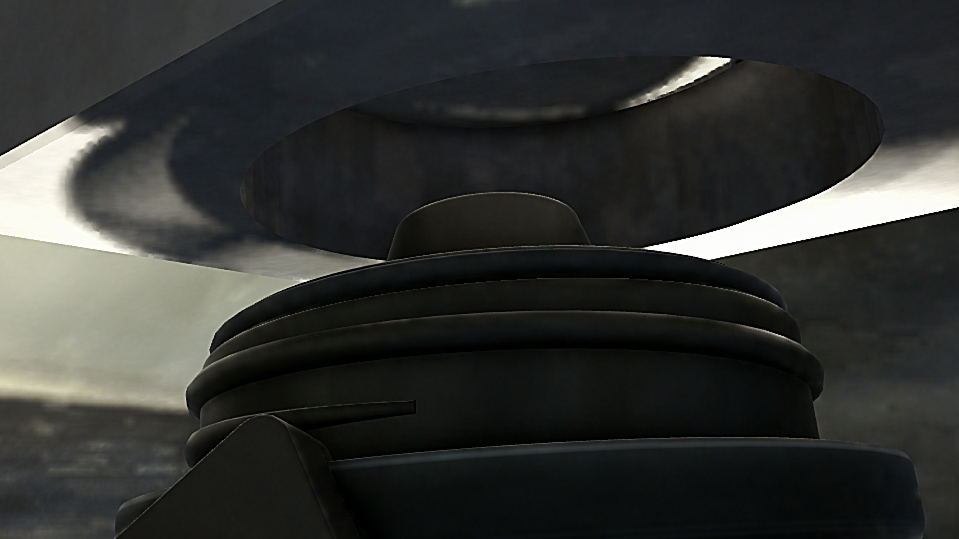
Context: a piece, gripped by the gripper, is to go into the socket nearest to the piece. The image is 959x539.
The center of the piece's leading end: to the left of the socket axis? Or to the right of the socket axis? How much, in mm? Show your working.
Leading end at (486,226), socket at (553,192)
Gap along the axis ≈ 2.2 mm
Pushed straight in, it lands at (485,210)
Its miss has a component of 69.6 px to the left
Scale that way ≈ 7.67 px/mm
Offset = 69.6 / 7.67 = 9.1 mm
Answer: left, 9.1 mm
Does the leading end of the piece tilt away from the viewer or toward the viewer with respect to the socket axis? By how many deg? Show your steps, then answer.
If it were straight, the piece would be seen about 75° from end-on
It's seen about 69° from end-on
Its tail end leans 75 - 69 = 6° toward the viewer, so its leading end points away from the viewer
Answer: away, 6 degrees
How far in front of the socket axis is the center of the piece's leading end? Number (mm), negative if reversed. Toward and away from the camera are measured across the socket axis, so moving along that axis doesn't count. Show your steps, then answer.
Leading end at (486,226), socket at (553,192)
Gap along the axis ≈ 2.2 mm
Pushed straight in, it lands at (485,210)
Its miss has a component of 12.3 px away from the viewer
Scale that way ≈ 2.18 px/mm
Offset = 12.3 / 2.18 = 5.6 mm
Answer: -5.6
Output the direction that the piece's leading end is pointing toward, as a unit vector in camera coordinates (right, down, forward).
[-0.06, -0.94, 0.33]
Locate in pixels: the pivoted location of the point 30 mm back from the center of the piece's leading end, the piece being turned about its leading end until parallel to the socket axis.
(504,455)
